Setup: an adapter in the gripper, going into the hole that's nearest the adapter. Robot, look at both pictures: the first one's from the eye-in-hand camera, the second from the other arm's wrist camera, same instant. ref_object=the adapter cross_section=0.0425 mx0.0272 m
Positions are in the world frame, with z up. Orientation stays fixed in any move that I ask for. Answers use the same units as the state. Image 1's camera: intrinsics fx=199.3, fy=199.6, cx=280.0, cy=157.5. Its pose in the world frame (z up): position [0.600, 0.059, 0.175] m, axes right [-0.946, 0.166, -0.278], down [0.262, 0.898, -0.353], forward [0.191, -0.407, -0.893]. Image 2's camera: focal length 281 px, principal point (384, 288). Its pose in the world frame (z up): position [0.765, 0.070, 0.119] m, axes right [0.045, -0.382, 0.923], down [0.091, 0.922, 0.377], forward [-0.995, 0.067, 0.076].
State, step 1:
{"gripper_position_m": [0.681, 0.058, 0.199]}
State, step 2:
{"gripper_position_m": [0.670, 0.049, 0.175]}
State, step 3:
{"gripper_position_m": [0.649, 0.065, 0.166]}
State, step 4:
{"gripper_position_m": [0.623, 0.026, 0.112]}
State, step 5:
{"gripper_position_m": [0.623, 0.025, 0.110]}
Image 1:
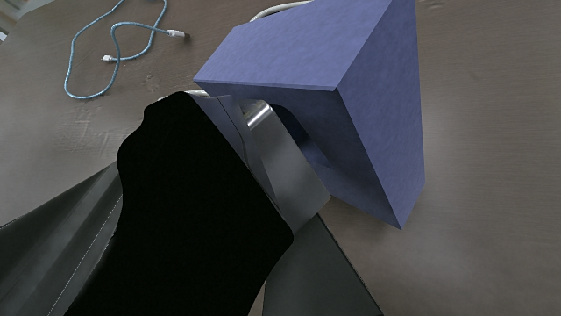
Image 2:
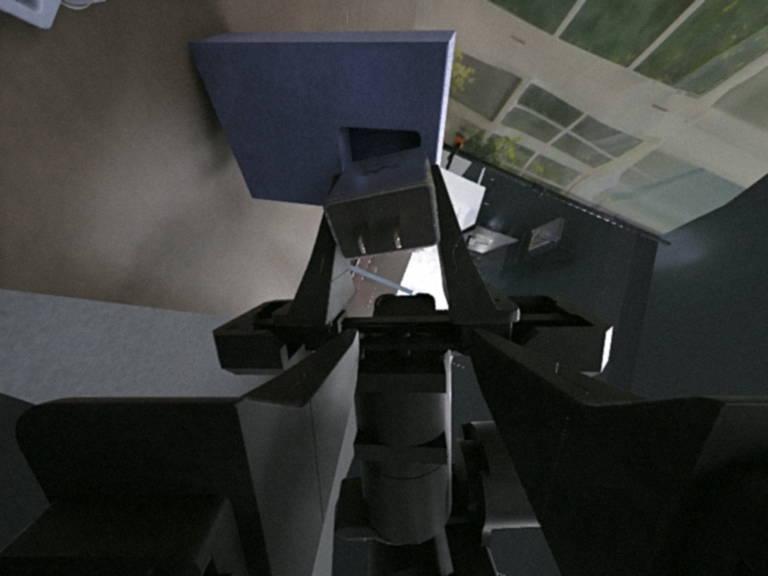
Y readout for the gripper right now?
0.025 m
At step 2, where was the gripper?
[0.670, 0.049, 0.175]
